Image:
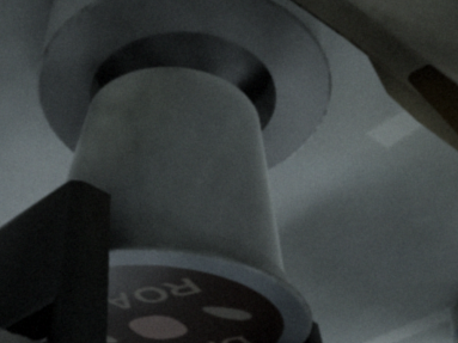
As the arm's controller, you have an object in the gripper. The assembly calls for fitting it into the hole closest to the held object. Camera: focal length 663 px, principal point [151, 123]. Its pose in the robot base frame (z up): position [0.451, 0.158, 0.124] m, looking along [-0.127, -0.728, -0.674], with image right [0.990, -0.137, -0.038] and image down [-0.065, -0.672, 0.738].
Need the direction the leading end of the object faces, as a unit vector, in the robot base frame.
[0.04, 0.04, -1.00]
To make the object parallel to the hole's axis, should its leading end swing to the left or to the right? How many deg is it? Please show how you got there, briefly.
Leading end at [172, 126]
30 mm back along its center line: [164, 250]
If it were straight, that would be at [170, 246]
The difference has a component of 5.9 px to the left
At about 5.41 px/mm, that's 5.9 / 5.41 = 1.1 mm
Its rear end leans asin(1.1 / 30) = 2° that way, so its leading end points to the right
Answer: 2° left
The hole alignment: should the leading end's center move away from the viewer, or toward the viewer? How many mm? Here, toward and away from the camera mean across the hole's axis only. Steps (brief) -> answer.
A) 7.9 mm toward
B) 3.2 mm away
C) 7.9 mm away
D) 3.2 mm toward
Leading end at [172, 126], hole at [182, 102]
Gap along the axis ≈ 4.0 mm
Pushed straight in, it lands at [173, 112]
Its miss has a component of 10.2 px away from the viewer
Scale that way ≈ 3.19 px/mm
Offset = 10.2 / 3.19 = 3.2 mm
Answer: D
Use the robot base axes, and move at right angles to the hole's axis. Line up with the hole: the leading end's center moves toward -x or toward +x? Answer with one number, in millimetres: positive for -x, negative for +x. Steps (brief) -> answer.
Move to the right ≈ 2.0 mm, along [0.99, -0.12, 0.00]
Move away from the viewer ≈ -3.2 mm, along [-0.12, -0.99, 0.00]
x: 2.0 × 0.99 + -3.2 × -0.12 = 2.4 mm
Answer: -2.4
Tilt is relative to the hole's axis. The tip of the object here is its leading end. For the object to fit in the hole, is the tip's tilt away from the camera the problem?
No
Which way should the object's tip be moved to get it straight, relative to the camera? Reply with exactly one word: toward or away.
away
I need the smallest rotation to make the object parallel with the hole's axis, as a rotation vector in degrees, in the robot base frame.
[-2, 2, 0]
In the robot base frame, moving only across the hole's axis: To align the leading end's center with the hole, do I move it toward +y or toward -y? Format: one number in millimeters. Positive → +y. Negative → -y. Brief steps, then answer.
Move to the right ≈ 2.0 mm, along [0.99, -0.12, 0.00]
Move away from the viewer ≈ -3.2 mm, along [-0.12, -0.99, 0.00]
y: 2.0 × -0.12 + -3.2 × -0.99 = 2.9 mm
Answer: 2.9
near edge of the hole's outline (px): [184, 30]
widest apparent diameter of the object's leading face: 174 px
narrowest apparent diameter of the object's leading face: 110 px
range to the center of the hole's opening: 14.3 cm
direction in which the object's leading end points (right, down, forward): [0.07, -0.76, 0.64]
